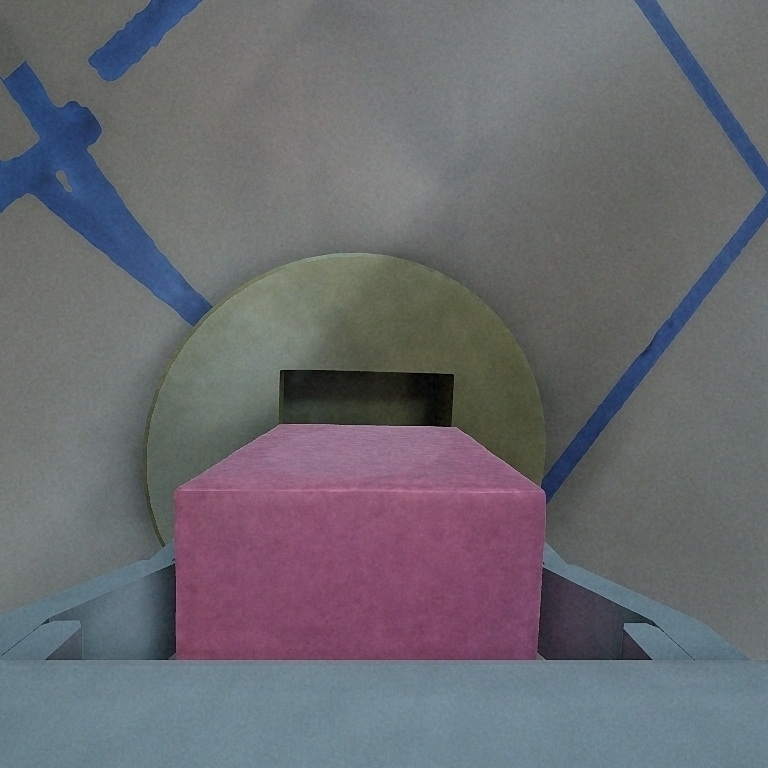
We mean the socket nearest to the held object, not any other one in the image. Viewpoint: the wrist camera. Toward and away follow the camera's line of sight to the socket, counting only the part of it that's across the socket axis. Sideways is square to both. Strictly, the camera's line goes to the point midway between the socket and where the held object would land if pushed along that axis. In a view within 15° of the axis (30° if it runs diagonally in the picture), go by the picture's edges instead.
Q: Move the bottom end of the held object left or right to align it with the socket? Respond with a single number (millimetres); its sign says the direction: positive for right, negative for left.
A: +7.5

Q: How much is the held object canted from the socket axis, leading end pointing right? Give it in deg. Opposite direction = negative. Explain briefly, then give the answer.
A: Leading end at (365, 512)
50 mm back along its center line: (359, 630)
If it were straight, that would be at (404, 630)
The difference has a component of 41.9 px left
At about 5.62 px/mm, that's 41.9 / 5.62 = 7.5 mm
Its rear end leans asin(7.5 / 50) = 9° that way, so its leading end points right
So: +9

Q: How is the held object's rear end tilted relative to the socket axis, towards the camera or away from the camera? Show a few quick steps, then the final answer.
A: Leading end at (365, 512)
50 mm back along its center line: (359, 630)
If it were straight, that would be at (404, 630)
The difference has a component of 17.7 px towards the camera
At about 4.88 px/mm, that's 17.7 / 4.88 = 3.6 mm
Its rear end leans asin(3.6 / 50) = 4° that way, so its leading end points away from the camera
So: towards

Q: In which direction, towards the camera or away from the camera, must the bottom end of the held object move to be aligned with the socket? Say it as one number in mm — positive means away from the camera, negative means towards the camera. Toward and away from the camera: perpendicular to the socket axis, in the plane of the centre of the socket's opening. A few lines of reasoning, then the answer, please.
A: Leading end at (365, 512), socket at (368, 458)
Gap along the axis ≈ 7.2 mm
Pushed straight in, it lands at (363, 503)
Its miss has a component of 38.3 px away from the camera
Scale that way ≈ 2.71 px/mm
Offset = 38.3 / 2.71 = 14.1 mm
So: -14.1

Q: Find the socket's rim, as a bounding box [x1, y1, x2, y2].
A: [275, 368, 454, 550]

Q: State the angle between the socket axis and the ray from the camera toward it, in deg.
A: 18 deg

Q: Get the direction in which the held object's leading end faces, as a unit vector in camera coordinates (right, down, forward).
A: [-0.03, -0.05, 1.00]

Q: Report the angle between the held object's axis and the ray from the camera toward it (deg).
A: 24 deg
